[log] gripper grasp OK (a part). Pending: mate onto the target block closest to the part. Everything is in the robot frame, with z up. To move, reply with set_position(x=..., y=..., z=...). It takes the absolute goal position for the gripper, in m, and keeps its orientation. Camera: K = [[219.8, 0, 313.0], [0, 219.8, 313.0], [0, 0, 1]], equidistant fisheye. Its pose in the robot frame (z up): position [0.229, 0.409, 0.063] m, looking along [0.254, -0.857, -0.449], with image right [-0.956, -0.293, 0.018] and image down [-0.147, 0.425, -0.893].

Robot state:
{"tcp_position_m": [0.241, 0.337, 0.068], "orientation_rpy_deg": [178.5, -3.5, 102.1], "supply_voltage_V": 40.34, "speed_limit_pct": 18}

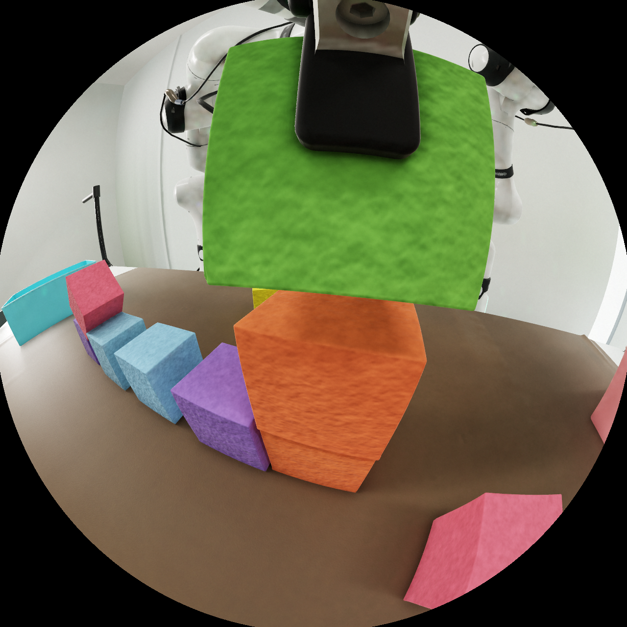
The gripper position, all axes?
[0.241, 0.337, 0.068]
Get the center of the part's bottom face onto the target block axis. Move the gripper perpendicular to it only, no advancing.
set_position(x=0.242, y=0.326, z=0.068)
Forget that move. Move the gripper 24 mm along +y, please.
set_position(x=0.241, y=0.361, z=0.068)
